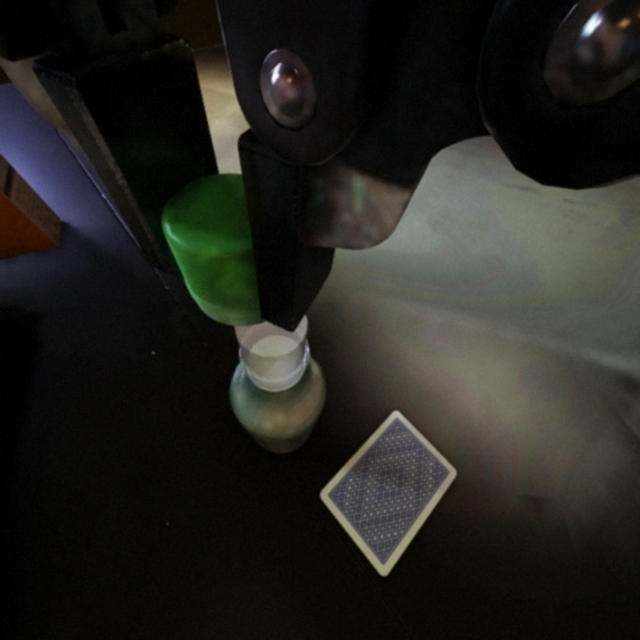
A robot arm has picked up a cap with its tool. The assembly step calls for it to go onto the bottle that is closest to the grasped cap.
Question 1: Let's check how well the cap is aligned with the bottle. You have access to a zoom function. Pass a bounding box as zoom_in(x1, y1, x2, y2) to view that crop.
zoom_in(170, 180, 380, 390)
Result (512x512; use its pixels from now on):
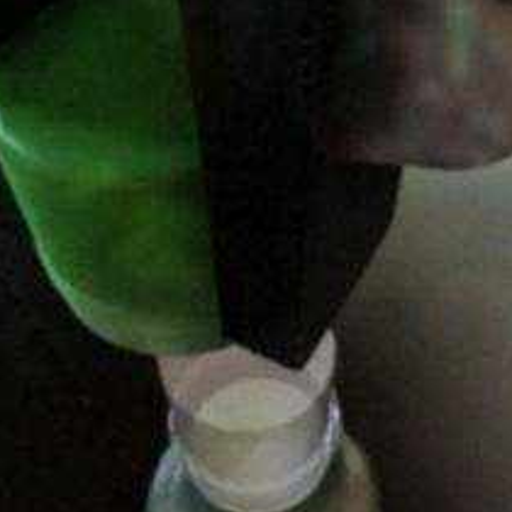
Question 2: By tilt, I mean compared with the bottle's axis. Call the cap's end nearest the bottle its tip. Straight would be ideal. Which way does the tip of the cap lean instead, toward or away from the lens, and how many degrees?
Toward the lens, 3°
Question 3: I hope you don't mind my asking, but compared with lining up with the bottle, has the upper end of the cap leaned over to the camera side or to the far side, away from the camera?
Far side
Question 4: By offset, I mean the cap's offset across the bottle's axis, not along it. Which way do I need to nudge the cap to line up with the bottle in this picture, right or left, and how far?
Right, 5 mm
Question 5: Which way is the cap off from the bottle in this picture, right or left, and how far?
Left, 5 mm
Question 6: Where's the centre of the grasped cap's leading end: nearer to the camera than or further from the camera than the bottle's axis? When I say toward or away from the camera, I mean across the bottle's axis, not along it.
Further
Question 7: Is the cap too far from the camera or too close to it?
Too far from the camera, by 6 mm.
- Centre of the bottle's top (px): [248, 349]
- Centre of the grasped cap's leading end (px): [185, 255]
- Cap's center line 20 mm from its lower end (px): [153, 97]
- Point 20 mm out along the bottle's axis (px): [237, 248]
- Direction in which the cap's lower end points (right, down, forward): [-0.09, 0.53, 0.84]
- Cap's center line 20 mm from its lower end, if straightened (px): [153, 107]
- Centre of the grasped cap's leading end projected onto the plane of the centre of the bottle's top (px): [199, 316]
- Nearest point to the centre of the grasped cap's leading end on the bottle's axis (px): [242, 291]
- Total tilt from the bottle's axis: 3°
